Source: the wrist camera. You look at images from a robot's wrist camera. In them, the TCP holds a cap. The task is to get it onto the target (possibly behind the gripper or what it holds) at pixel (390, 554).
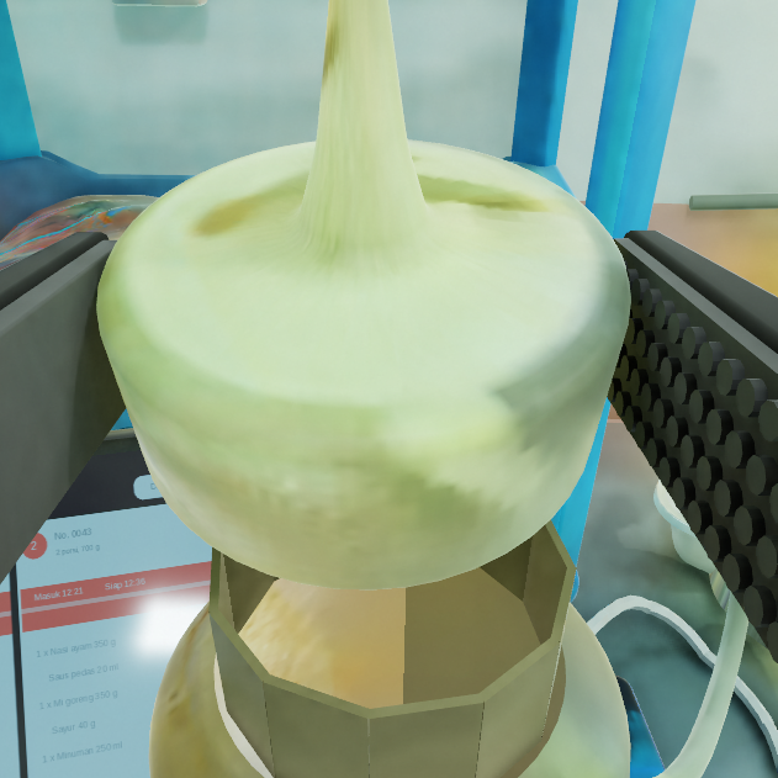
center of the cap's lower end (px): (368, 398)
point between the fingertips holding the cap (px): (367, 293)
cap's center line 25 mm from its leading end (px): (364, 255)
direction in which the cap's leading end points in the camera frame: [0.00, 0.71, 0.70]
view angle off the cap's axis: 45 degrees
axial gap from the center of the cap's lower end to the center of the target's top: 0.026 m
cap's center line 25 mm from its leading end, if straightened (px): (366, 235)
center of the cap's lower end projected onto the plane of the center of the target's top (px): (369, 530)
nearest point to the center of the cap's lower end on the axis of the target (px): (391, 420)
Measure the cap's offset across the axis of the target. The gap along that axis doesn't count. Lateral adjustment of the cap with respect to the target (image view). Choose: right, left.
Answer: Right
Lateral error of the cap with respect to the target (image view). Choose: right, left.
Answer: Left
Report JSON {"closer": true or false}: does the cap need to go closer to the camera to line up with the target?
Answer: {"closer": true}
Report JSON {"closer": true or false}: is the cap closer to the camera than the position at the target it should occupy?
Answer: {"closer": false}
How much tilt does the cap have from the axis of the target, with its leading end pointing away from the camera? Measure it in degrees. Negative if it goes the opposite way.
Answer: 13
